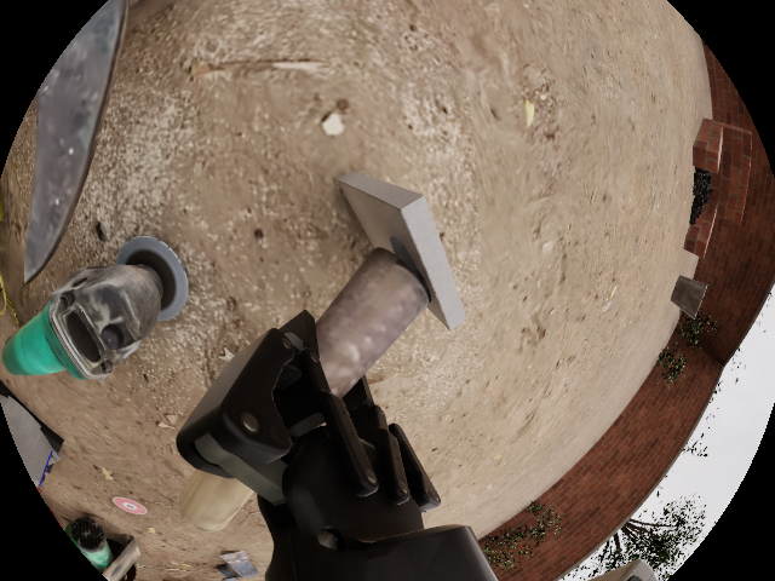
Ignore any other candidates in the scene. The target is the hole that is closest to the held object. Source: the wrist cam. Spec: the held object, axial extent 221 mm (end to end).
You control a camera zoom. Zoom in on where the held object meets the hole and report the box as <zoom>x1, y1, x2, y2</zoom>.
<zoom>290, 210, 480, 400</zoom>
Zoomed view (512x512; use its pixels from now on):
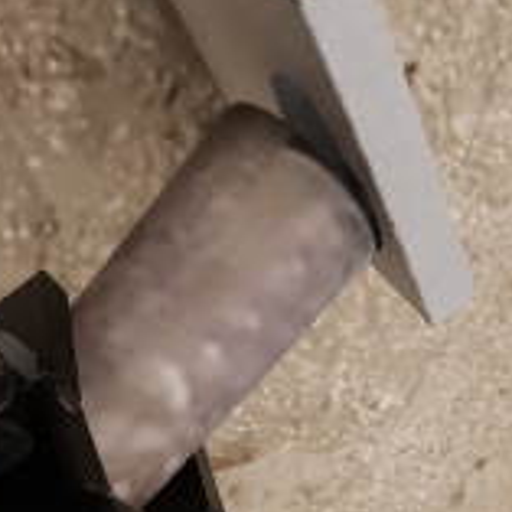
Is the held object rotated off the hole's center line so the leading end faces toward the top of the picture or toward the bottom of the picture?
Up
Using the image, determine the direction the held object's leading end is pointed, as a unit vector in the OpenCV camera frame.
[0.61, -0.73, 0.31]
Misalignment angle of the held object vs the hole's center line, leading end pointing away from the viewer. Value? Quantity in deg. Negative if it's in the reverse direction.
13
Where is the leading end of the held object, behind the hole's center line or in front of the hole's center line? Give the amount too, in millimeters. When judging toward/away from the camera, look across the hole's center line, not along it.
Hard to tell from this view: somewhere between 9.0 mm in front and 7.0 mm behind. A closer look or another angle would help.
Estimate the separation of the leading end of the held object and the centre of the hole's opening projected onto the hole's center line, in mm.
9.4 mm
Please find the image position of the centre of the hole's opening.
x=326, y=163
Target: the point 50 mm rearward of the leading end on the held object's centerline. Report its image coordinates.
x=169, y=340
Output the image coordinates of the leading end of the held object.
x=299, y=184
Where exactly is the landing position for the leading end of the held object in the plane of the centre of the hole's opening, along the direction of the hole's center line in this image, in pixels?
x=330, y=163
